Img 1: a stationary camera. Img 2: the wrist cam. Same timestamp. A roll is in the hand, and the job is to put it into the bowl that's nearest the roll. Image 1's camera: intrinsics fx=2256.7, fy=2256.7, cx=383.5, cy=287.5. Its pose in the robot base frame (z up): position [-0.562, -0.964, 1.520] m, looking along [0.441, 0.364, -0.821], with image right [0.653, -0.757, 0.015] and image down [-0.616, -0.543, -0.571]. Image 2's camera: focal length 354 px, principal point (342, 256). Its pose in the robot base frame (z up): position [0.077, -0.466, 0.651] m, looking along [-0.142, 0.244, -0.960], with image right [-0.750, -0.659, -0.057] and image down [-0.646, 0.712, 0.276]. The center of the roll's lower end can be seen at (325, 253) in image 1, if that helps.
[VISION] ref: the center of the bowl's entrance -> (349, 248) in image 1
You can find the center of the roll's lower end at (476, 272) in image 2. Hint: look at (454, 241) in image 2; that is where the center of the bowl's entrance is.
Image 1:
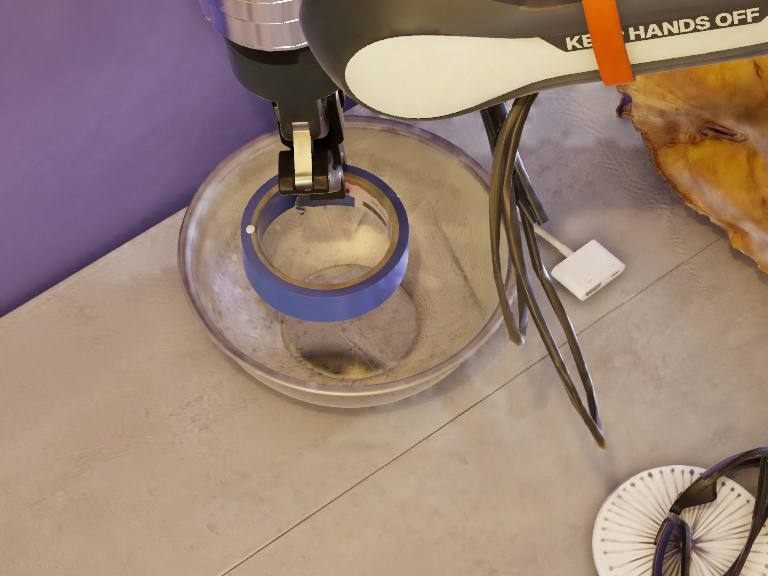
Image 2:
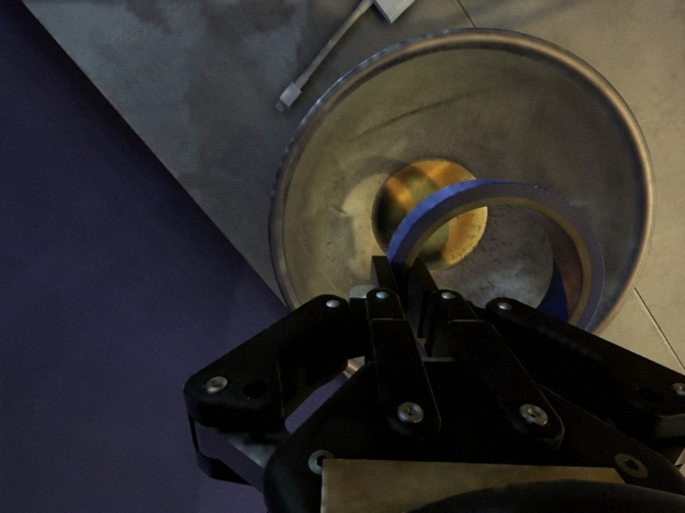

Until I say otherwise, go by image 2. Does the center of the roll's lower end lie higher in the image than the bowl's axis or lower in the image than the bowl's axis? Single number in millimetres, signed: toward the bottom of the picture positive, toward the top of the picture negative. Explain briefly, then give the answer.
Leading end at (476, 272), bowl at (454, 241)
Gap along the axis ≈ 8.7 mm
Pushed straight in, it lands at (471, 267)
Its miss has a component of 25.4 px toward the bottom of the picture
Scale that way ≈ 1.82 px/mm
Offset = 25.4 / 1.82 = 14.0 mm
So: 14.0

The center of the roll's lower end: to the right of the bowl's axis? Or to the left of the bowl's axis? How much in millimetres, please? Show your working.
Leading end at (476, 272), bowl at (454, 241)
Gap along the axis ≈ 8.7 mm
Pushed straight in, it lands at (471, 267)
Its miss has a component of 19.1 px to the right
Scale that way ≈ 1.92 px/mm
Offset = 19.1 / 1.92 = 9.9 mm
So: 9.9 mm right

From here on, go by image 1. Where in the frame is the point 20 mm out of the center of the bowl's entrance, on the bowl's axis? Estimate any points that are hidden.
(349, 227)

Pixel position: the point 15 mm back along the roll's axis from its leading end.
(325, 238)

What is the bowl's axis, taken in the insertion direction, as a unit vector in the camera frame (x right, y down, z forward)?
[-0.02, 0.57, 0.82]

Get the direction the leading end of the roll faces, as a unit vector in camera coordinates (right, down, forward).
[-0.01, 0.56, 0.83]

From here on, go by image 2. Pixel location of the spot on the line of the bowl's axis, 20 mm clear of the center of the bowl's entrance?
(465, 251)

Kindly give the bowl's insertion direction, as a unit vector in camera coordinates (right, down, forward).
[0.06, -0.28, 0.96]

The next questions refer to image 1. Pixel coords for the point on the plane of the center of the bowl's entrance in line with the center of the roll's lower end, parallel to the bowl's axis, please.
(325, 262)

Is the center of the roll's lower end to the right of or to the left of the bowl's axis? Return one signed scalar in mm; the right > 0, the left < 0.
-14.0

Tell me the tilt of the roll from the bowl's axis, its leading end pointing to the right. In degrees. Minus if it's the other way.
0
